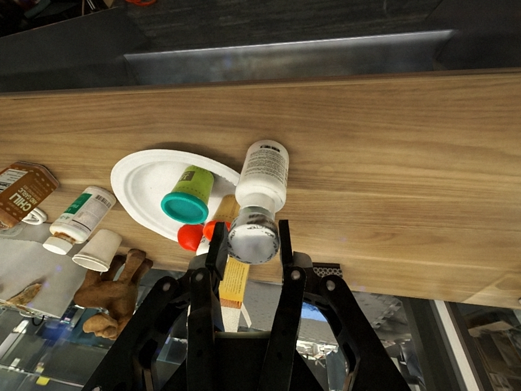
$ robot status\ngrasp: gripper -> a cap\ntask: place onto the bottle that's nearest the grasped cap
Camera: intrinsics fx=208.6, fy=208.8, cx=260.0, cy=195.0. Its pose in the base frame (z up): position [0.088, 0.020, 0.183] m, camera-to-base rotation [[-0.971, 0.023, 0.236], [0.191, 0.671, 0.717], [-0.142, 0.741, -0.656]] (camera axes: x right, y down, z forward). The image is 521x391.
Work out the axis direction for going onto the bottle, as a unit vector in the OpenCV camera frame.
[0.14, -0.74, 0.66]
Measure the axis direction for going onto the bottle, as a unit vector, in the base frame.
[0.00, 0.00, -1.00]
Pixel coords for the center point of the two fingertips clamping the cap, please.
[253, 225]
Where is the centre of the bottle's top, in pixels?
[256, 216]
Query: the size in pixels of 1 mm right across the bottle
1.2
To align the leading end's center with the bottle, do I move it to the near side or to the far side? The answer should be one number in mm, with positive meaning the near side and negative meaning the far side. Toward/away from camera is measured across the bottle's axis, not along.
+1
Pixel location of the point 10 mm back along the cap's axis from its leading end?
[253, 239]
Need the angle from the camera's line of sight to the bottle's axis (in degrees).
55°
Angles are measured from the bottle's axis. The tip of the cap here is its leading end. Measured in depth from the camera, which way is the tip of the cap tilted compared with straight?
Away from the camera
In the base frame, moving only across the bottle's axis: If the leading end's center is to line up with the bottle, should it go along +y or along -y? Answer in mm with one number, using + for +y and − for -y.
-1
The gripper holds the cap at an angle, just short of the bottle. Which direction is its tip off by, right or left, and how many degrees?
Left, 3 degrees
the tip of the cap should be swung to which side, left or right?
right
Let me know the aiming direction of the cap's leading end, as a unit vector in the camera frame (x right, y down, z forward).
[0.03, -0.50, 0.87]
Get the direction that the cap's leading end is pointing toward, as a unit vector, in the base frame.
[0.16, 0.30, -0.94]
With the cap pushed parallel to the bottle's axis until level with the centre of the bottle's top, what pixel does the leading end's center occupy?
[256, 217]
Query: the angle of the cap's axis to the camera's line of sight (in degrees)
40°
